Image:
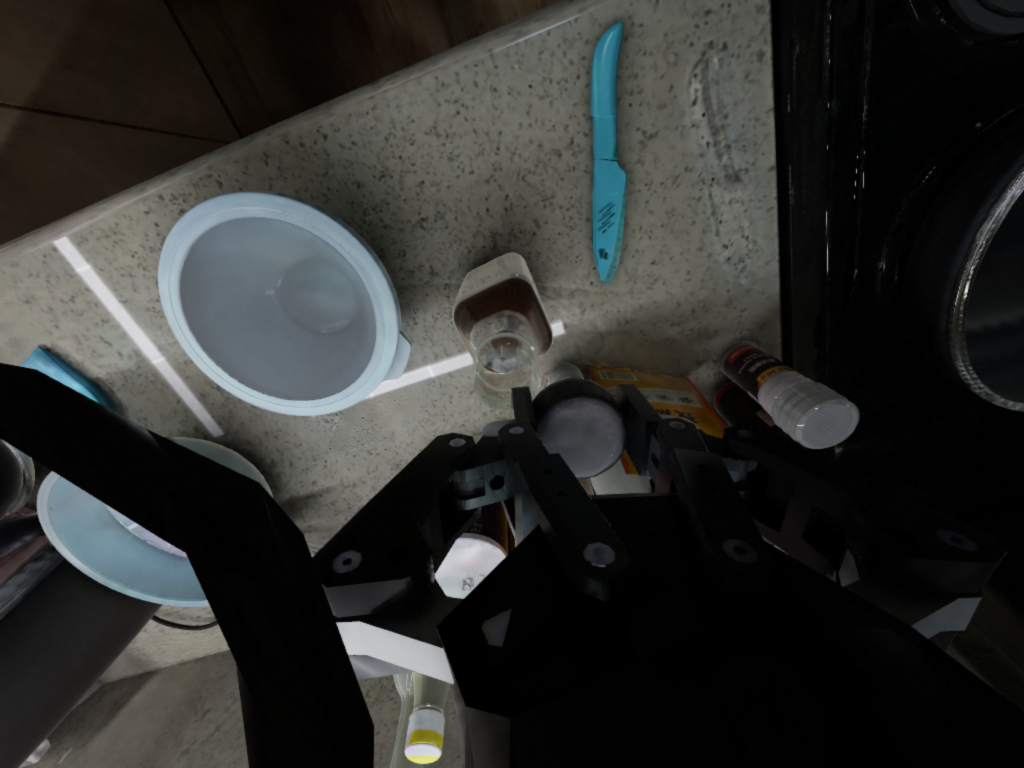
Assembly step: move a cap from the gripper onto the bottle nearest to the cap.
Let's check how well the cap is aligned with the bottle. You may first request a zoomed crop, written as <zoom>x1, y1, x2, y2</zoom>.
<zoom>480, 250, 750, 520</zoom>
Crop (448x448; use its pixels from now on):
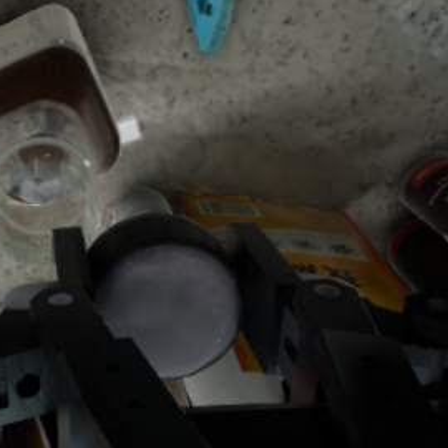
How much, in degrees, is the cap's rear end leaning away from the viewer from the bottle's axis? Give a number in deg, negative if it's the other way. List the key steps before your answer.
Leading end at [153, 282]
10 mm back along its center line: [159, 300]
If it were straight, that would be at [159, 303]
The difference has a component of 3.4 px toward the viewer
At about 3.36 px/mm, that's 3.4 / 3.36 = 1.0 mm
Its rear end leans asin(1.0 / 10) = 6° that way, so its leading end points away from the viewer
=> -6
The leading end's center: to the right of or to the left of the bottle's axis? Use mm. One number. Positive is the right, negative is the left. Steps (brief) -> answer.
Leading end at [153, 282], bottle at [42, 223]
Gap along the axis ≈ 43.0 mm
Pushed straight on, it lands at [130, 211]
Its miss has a component of 88.6 px to the right
Scale that way ≈ 3.12 px/mm
Offset = 88.6 / 3.12 = 28.4 mm
=> 28.4
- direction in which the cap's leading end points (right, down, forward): [-0.03, -0.35, 0.94]
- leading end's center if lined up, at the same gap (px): [45, 296]
